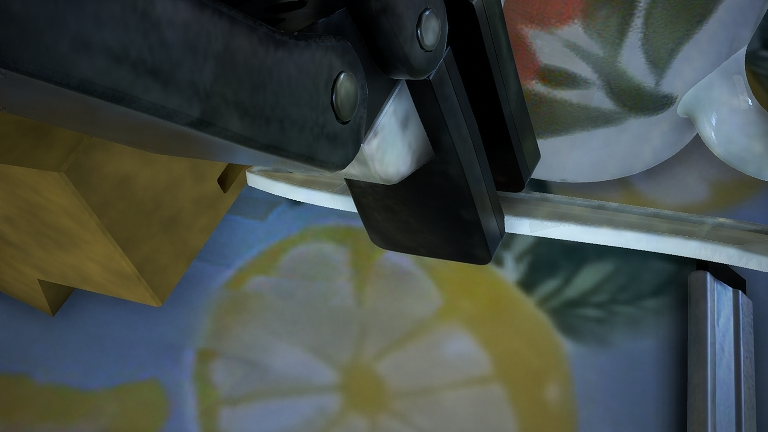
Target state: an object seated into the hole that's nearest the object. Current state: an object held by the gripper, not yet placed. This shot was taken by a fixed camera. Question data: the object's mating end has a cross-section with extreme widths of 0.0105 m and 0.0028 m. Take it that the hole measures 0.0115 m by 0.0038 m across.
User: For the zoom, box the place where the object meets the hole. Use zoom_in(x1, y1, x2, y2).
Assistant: zoom_in(180, 60, 350, 230)
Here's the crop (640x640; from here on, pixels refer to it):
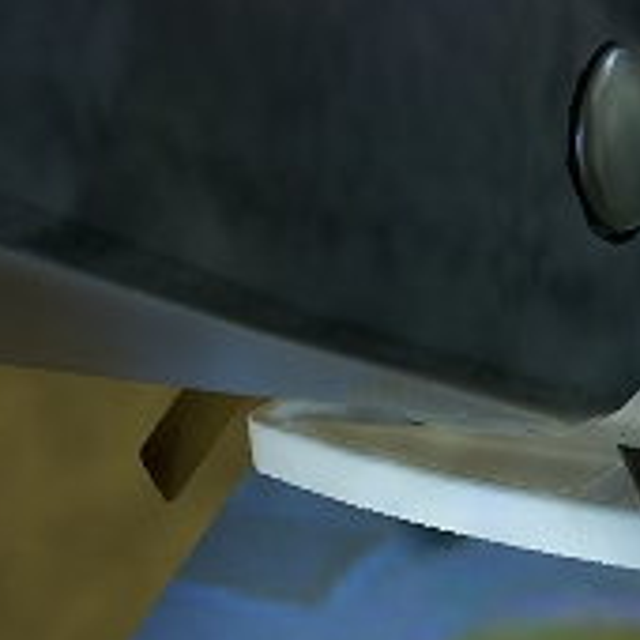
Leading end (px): [259, 432]
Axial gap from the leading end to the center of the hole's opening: 2.2 mm
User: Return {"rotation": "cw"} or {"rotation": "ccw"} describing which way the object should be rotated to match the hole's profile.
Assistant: {"rotation": "ccw"}
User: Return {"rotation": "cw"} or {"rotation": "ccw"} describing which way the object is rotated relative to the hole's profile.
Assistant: {"rotation": "cw"}
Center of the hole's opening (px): [213, 395]
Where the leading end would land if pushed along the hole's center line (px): [223, 427]
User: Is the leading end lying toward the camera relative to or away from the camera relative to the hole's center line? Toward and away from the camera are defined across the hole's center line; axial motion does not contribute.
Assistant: Away
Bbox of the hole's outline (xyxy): [136, 284, 287, 508]
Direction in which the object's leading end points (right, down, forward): [-0.85, -0.13, 0.51]
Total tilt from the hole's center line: 0.3°
